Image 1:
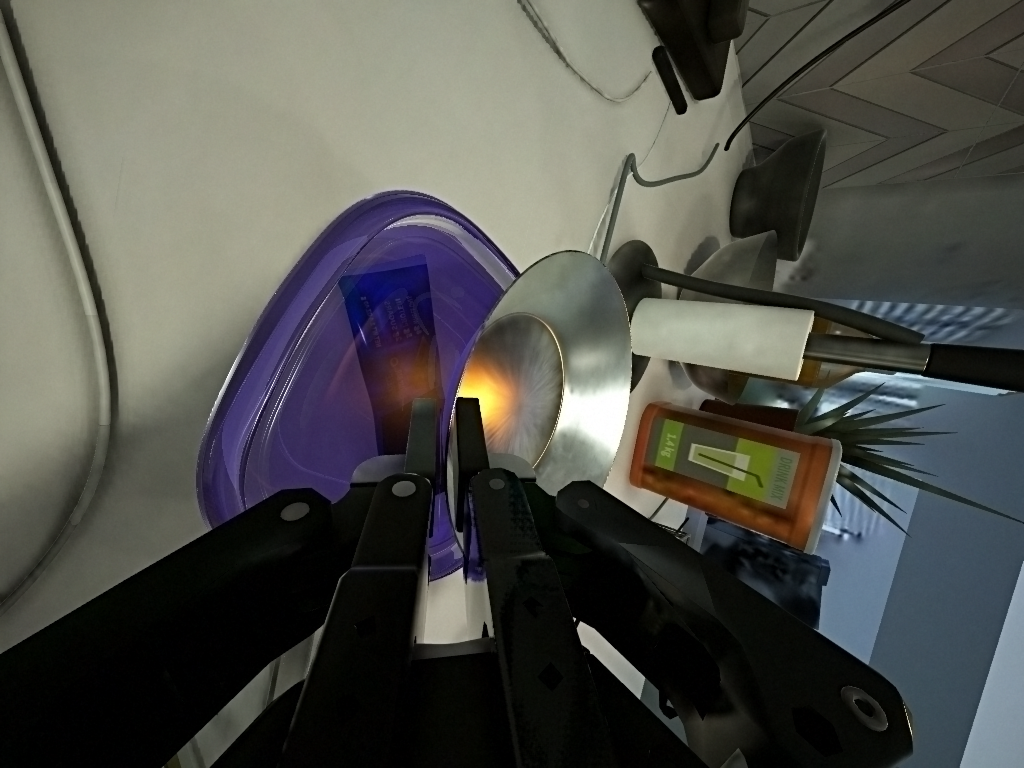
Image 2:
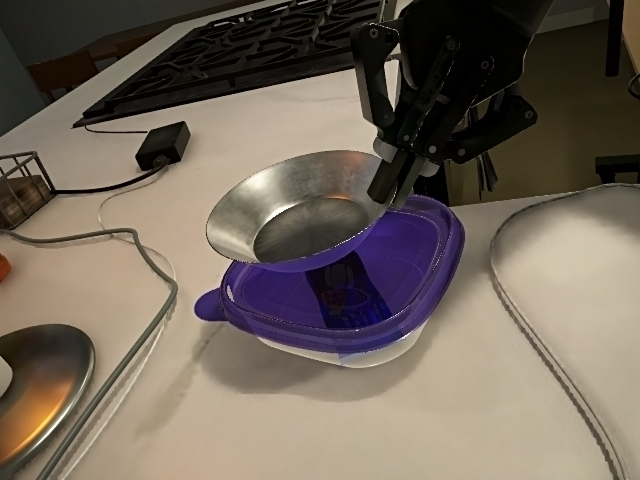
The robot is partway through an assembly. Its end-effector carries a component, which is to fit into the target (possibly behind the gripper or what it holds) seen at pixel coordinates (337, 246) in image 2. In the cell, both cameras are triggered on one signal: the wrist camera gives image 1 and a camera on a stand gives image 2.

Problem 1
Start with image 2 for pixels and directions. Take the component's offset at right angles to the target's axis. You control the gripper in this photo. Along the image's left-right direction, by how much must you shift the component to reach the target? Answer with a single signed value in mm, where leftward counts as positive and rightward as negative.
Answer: -16.1 mm
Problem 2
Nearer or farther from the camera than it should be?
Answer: nearer
